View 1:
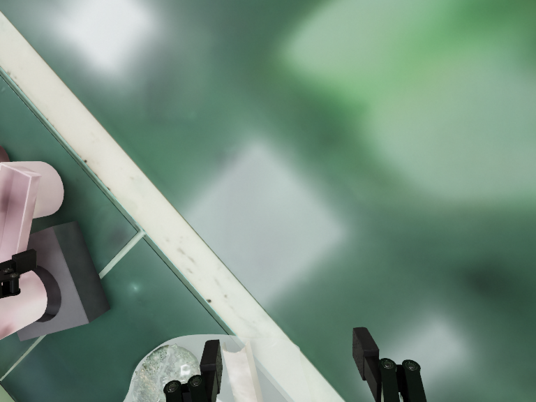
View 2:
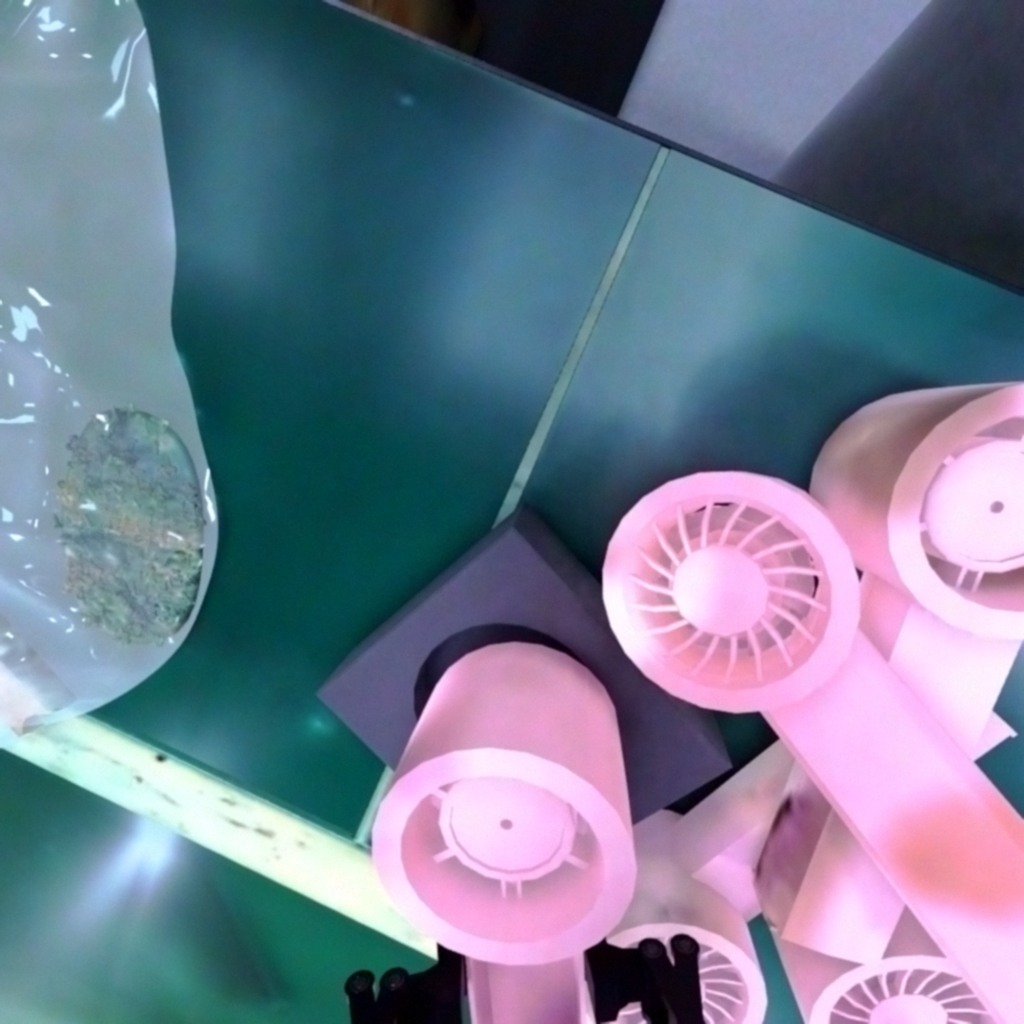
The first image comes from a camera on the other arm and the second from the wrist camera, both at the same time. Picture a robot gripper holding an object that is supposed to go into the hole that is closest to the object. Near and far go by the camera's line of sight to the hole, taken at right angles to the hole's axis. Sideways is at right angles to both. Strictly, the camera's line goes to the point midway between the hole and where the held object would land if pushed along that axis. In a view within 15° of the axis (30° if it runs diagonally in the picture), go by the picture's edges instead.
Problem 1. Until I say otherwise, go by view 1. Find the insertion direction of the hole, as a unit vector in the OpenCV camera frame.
[0.20, -0.13, 0.97]

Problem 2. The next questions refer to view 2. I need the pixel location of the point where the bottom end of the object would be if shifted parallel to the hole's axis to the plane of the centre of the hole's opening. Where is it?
(524, 712)

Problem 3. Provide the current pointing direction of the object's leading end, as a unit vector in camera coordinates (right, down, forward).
[0.12, -0.25, 0.96]

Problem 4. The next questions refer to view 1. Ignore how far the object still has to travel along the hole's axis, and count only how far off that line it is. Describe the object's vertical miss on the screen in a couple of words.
Too far up

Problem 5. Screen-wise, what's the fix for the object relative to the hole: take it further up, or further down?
Take it further down on the screen.

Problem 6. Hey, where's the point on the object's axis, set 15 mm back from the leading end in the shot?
(8, 300)

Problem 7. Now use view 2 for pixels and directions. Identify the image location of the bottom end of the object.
(521, 728)

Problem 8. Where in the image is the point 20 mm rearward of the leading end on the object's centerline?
(514, 774)

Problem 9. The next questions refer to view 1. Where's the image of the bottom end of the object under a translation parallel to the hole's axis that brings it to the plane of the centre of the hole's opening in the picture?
(30, 290)

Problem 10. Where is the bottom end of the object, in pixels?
(23, 294)

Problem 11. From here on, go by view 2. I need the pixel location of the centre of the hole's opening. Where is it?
(506, 710)

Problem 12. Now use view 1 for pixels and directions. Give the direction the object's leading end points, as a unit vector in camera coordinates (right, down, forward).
[0.23, -0.12, 0.97]

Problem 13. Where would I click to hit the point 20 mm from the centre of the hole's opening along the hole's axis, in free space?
(16, 301)

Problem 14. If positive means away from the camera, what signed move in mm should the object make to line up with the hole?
-4 mm

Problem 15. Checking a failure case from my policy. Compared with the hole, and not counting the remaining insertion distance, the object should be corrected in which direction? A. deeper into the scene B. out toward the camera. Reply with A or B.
B

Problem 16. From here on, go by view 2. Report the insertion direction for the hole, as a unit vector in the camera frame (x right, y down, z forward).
[0.14, -0.25, 0.96]

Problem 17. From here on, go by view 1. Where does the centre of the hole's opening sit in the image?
(35, 293)

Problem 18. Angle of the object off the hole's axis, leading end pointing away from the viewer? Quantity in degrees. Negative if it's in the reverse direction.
-1
